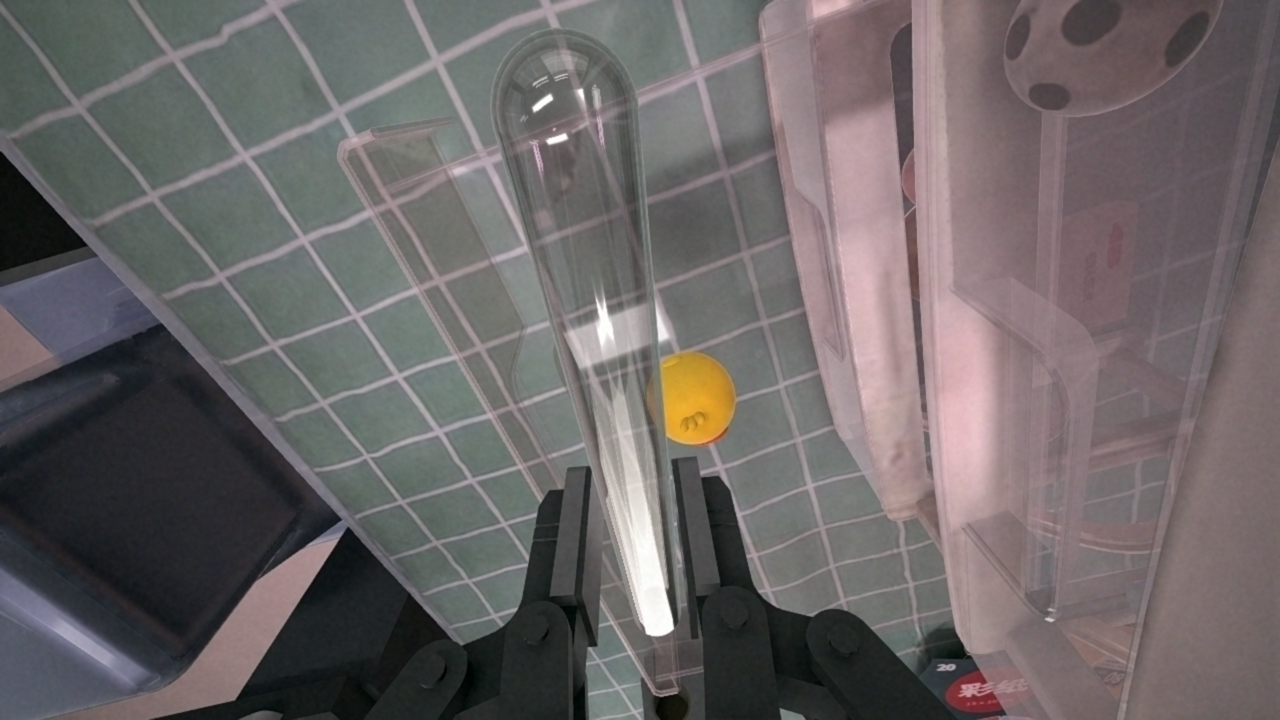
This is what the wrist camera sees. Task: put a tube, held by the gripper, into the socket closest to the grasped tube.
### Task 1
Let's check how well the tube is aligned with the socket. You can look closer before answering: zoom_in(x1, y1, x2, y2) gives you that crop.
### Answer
zoom_in(490, 380, 830, 720)
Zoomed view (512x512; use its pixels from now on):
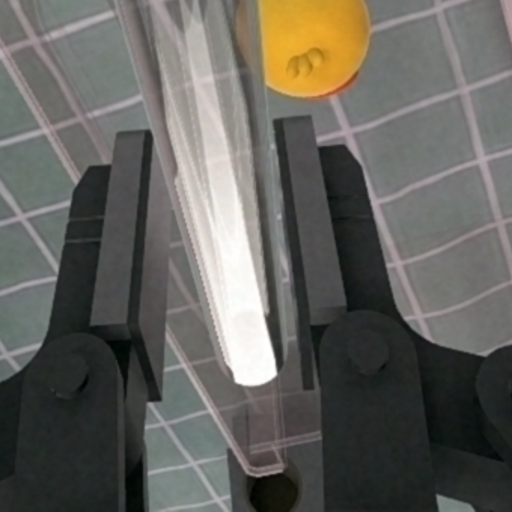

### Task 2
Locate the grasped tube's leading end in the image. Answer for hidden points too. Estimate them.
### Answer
x=251, y=346

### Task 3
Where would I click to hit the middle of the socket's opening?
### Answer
x=272, y=486

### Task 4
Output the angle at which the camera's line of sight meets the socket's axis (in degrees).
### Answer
13

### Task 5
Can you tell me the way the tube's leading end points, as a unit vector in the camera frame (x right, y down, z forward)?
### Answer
[0.09, 0.70, 0.71]

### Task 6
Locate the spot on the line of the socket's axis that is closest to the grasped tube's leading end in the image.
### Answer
x=243, y=303

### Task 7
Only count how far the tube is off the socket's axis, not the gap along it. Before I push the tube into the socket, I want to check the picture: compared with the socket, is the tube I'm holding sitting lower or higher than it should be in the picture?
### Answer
lower

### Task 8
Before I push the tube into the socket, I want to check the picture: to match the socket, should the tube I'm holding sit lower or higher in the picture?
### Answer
higher

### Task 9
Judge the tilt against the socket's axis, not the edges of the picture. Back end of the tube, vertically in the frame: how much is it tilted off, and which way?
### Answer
3°, down

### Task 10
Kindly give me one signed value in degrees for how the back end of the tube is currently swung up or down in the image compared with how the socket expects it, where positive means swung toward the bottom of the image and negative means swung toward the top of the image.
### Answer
+3°
